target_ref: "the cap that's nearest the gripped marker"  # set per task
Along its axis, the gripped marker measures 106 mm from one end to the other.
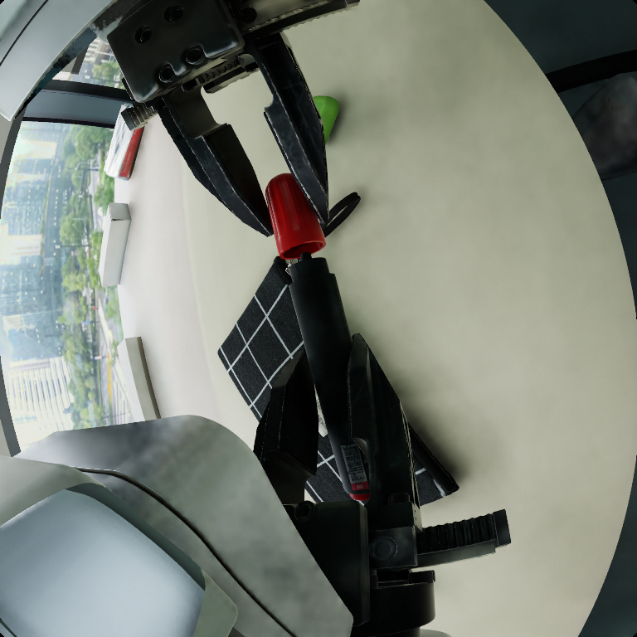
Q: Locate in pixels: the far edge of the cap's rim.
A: (304, 255)

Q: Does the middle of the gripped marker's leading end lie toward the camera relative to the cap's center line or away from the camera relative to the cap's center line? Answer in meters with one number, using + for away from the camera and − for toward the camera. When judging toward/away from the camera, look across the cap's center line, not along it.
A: 0.0016

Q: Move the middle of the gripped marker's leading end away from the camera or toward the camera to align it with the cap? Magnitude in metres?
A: 0.0016 m toward

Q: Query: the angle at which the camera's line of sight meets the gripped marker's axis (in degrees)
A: 74

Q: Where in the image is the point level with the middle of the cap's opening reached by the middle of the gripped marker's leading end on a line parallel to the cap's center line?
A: (304, 251)

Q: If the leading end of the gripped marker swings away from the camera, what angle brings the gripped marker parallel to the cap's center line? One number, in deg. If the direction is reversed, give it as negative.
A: 1

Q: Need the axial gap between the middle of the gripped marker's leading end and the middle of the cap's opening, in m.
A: 0.0004

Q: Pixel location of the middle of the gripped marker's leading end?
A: (304, 252)

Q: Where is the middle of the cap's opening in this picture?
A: (303, 250)

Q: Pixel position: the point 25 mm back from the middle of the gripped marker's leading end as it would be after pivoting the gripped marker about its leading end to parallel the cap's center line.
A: (321, 311)

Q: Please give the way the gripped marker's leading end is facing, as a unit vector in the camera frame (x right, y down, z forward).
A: [-0.25, -0.97, 0.05]

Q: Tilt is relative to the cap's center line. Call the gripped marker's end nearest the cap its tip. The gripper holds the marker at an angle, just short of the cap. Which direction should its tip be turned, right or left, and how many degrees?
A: Left, 2 degrees

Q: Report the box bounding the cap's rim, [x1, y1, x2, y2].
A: [282, 241, 322, 258]
